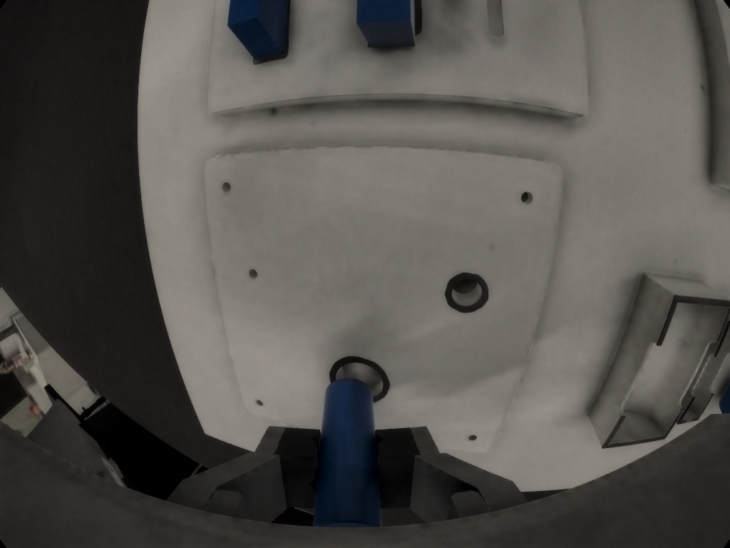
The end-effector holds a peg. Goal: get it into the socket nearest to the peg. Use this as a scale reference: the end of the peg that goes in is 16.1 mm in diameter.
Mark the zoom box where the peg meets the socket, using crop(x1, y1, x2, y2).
crop(120, 298, 370, 548)
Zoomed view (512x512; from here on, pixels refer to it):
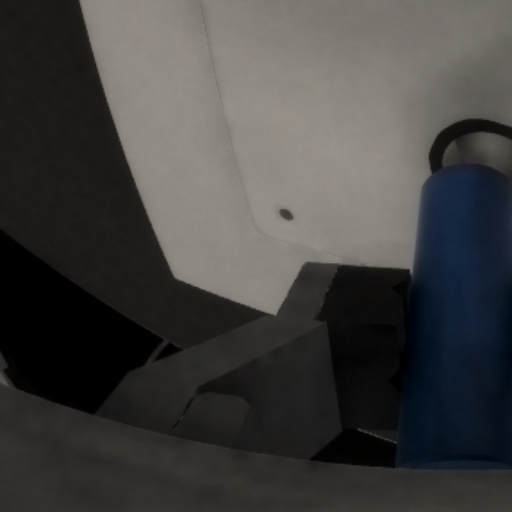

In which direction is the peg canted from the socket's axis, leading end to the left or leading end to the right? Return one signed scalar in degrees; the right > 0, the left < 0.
-14

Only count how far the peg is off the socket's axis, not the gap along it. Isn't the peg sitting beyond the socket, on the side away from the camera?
Yes

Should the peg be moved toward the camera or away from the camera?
toward the camera

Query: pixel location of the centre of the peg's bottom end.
[468, 197]

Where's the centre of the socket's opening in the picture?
[489, 171]

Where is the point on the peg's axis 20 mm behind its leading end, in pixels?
[467, 290]

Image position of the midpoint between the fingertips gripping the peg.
[467, 304]

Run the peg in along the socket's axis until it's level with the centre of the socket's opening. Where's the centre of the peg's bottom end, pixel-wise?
[478, 171]

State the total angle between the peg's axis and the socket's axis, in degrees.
14
